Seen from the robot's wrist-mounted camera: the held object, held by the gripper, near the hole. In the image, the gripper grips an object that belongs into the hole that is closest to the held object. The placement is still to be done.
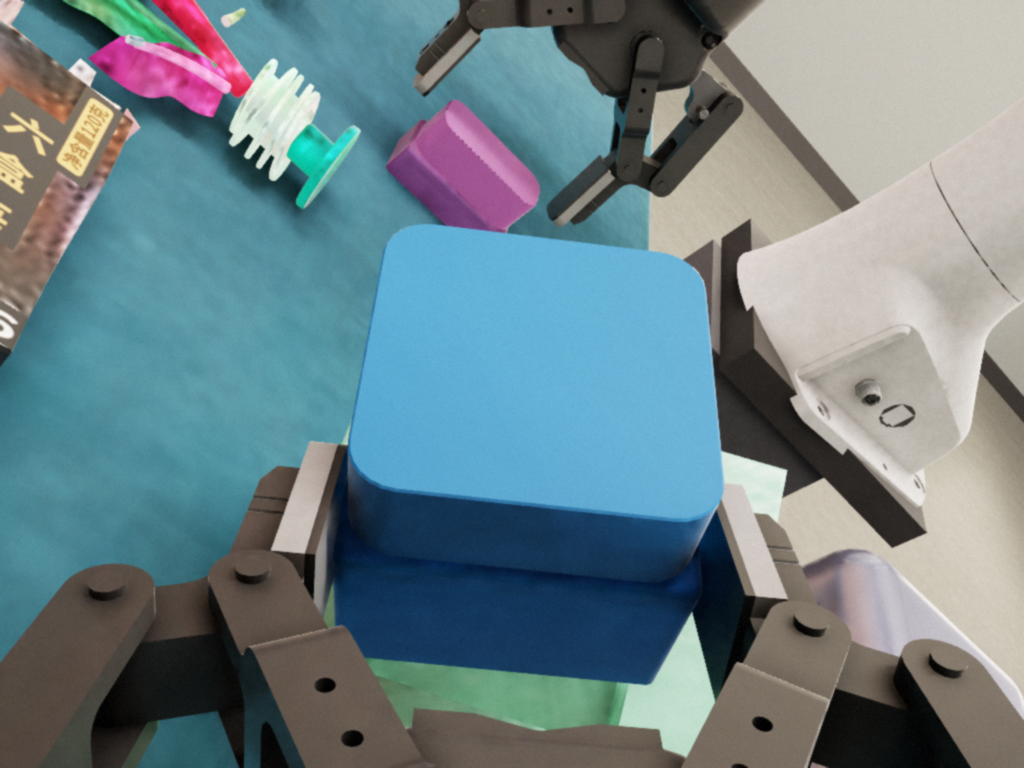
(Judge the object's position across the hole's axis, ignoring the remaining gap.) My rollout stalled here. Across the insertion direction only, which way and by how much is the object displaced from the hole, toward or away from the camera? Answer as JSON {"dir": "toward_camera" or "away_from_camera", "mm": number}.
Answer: {"dir": "away_from_camera", "mm": 0.6}
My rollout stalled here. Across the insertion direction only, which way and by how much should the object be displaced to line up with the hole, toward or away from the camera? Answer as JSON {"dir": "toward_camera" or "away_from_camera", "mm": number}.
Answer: {"dir": "toward_camera", "mm": 0.6}
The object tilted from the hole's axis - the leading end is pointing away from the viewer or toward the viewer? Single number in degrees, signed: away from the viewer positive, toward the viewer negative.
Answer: -12
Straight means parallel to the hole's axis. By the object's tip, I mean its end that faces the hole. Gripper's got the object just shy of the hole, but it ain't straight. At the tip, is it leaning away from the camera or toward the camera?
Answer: Toward
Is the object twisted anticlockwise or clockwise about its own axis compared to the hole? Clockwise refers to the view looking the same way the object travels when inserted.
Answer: Anticlockwise
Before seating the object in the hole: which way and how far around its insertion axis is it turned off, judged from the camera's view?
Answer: counterclockwise 13°
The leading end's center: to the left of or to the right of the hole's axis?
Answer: Left
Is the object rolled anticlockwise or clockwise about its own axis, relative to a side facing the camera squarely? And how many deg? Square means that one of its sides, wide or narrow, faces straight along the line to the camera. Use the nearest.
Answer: Anticlockwise, 7°
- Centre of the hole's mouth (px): (511, 568)
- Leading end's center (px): (504, 531)
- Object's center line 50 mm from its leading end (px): (535, 391)
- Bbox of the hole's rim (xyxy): [329, 410, 677, 750]
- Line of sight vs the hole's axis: 18°
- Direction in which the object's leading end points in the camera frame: [-0.12, 0.62, 0.77]
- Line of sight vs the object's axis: 31°
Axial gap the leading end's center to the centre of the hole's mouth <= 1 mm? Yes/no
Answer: No
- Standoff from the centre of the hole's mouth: 23.1 mm
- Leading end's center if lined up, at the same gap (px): (516, 535)
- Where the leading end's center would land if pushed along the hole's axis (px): (500, 563)
